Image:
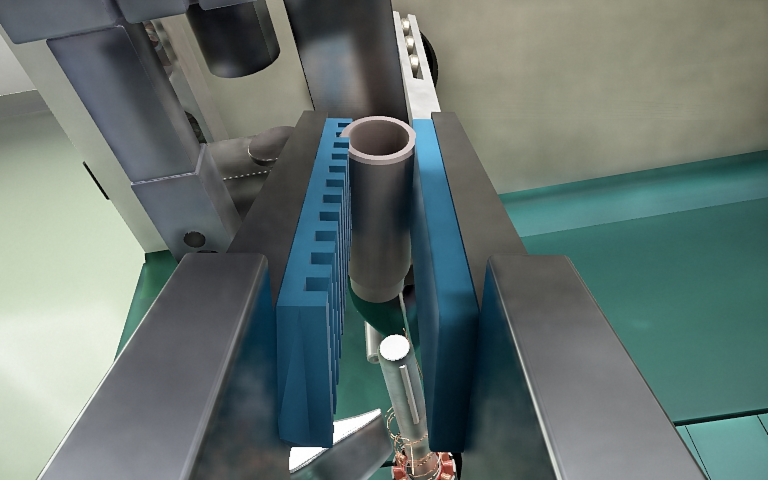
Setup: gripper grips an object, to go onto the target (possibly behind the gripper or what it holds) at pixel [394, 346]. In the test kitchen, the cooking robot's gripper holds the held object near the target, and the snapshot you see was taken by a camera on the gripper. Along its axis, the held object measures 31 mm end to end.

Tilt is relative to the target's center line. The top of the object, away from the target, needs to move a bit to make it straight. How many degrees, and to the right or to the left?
9° to the left
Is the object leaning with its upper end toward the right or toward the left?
Its upper end is leaning toward the right.
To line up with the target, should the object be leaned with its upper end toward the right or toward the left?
Its upper end should be leaned toward the left.
